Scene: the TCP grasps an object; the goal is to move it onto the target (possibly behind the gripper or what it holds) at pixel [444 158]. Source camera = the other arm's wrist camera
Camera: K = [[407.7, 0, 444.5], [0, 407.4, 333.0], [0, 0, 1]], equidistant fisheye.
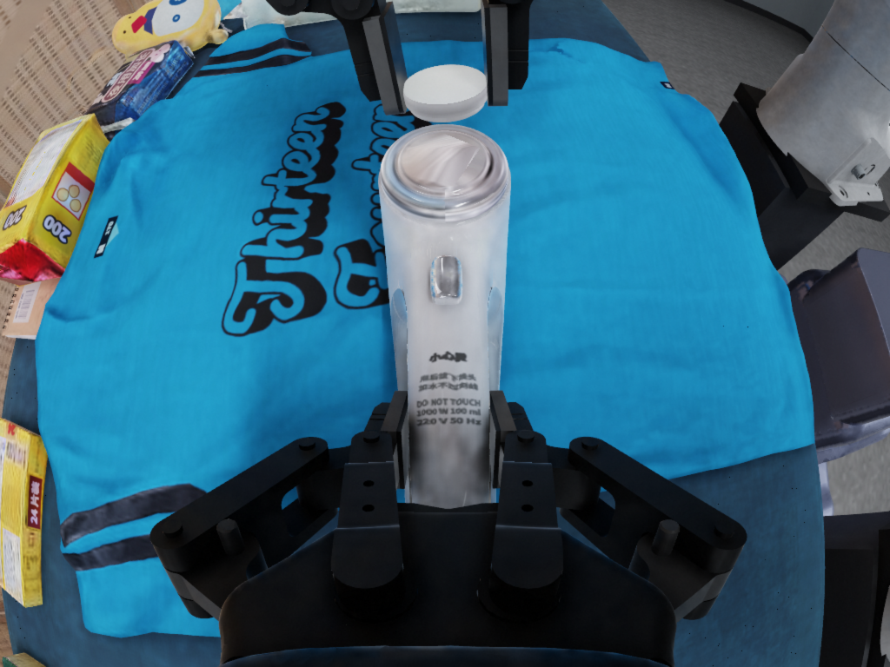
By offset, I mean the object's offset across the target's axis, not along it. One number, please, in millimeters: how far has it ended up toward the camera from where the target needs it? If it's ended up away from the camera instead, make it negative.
+2.8 mm
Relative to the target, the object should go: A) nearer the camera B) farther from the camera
B
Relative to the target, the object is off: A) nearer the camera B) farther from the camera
A
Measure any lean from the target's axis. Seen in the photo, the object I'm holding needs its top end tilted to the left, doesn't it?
No
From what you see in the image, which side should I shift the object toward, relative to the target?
The left
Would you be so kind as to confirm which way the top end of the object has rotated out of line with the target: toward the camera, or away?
Away
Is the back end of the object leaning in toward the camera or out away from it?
away
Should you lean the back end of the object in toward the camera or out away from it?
toward
